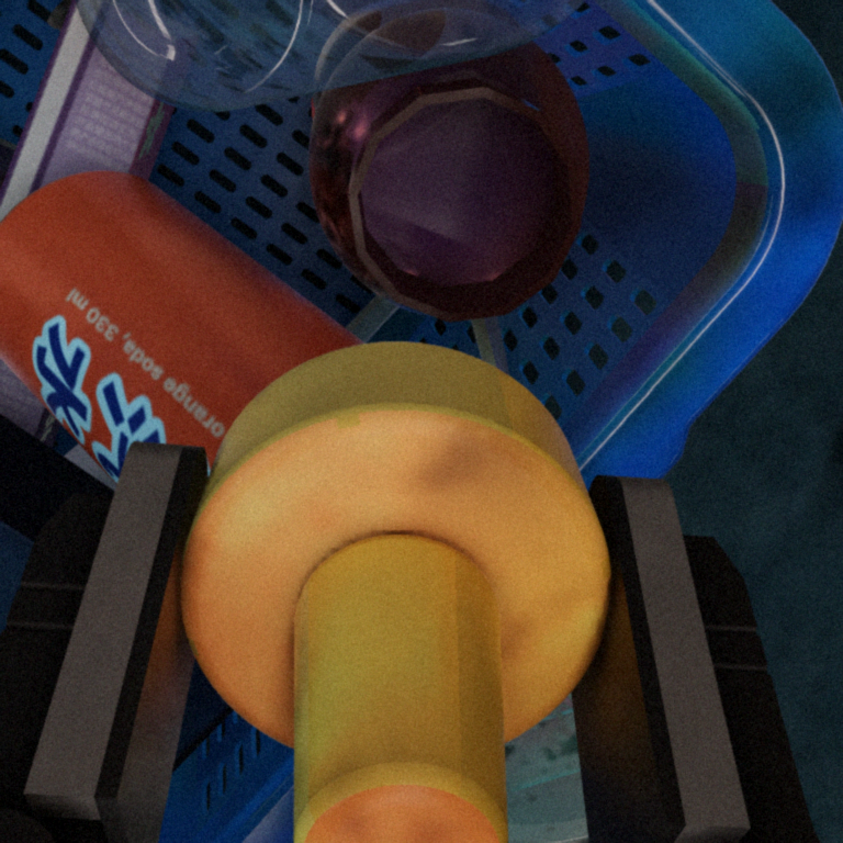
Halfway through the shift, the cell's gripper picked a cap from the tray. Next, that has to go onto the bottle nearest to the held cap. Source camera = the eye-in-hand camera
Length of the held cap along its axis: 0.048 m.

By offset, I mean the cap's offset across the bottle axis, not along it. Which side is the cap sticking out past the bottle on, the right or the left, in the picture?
left
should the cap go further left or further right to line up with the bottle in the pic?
further right
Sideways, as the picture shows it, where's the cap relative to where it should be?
Too far left
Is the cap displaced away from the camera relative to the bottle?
Yes
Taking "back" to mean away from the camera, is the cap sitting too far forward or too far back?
too far back
